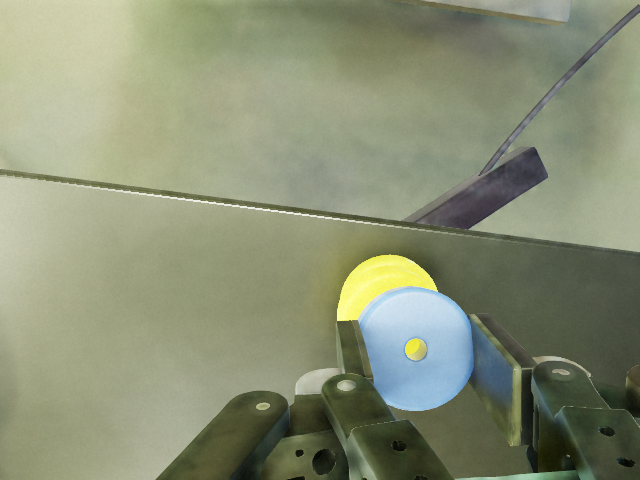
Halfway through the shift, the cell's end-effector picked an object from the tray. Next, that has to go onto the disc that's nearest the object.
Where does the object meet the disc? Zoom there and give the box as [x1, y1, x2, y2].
[310, 260, 500, 450]
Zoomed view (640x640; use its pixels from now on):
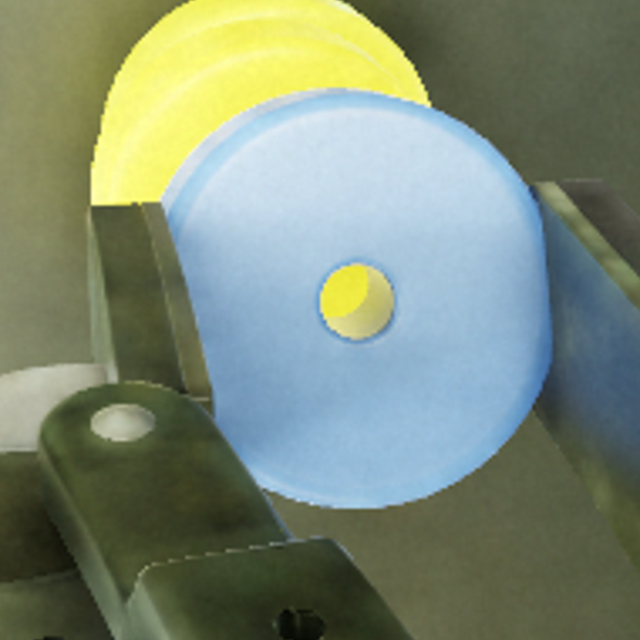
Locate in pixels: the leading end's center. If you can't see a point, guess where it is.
[333, 282]
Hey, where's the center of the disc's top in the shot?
[278, 211]
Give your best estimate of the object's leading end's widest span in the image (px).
393
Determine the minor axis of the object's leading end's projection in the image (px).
386
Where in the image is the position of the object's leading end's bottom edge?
[336, 479]
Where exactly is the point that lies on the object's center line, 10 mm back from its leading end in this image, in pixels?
[356, 300]
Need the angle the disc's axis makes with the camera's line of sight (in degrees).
25
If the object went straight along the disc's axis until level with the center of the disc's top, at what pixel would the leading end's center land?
[282, 210]
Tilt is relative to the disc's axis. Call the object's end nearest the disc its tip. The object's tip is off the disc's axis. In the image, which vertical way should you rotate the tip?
Up
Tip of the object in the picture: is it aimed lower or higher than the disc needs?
lower
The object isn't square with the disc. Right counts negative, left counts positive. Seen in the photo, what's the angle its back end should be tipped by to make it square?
-5°
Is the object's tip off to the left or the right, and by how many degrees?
The right, 5°
